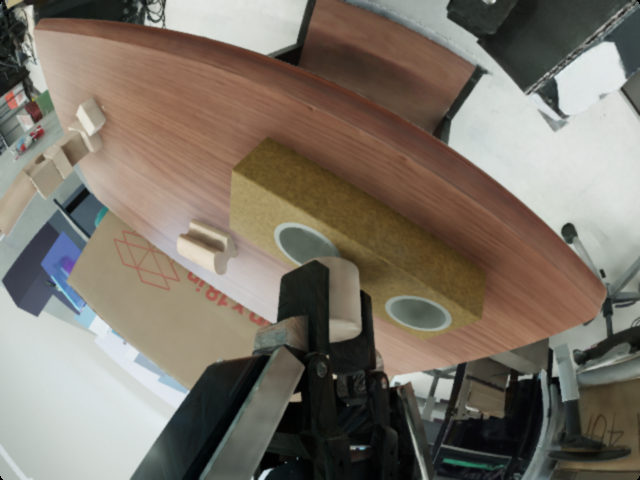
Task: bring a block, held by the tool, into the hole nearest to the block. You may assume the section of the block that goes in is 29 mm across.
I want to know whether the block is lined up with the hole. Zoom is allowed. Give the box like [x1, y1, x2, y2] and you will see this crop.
[240, 190, 410, 360]
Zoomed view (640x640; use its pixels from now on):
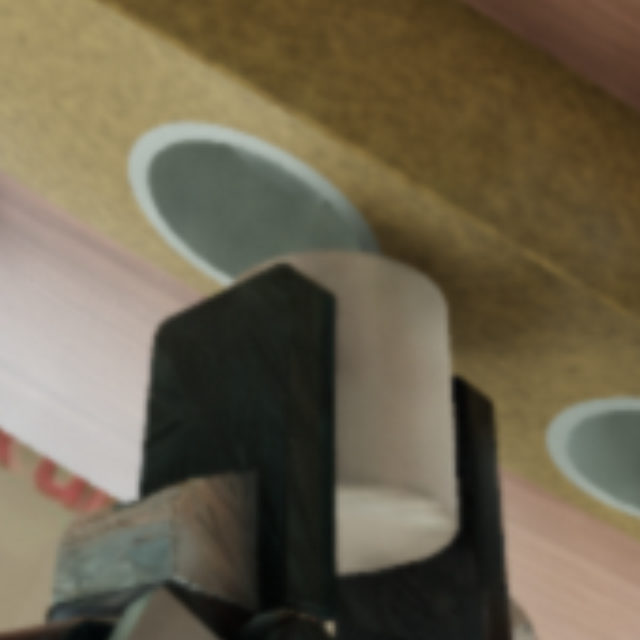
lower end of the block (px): (331, 313)
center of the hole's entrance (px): (251, 226)
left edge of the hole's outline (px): (148, 168)
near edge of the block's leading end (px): (367, 249)
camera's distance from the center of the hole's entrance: 13.5 cm
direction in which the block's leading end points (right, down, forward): [0.02, -0.78, 0.63]
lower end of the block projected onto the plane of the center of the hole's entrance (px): (352, 273)

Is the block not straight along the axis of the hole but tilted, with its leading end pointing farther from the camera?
yes

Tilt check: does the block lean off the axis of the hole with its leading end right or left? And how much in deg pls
left, 22.6 deg

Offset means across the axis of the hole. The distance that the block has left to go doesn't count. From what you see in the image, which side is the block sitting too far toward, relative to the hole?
The right

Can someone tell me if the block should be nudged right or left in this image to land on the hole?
It should be nudged left.
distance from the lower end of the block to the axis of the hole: 0.0146 m
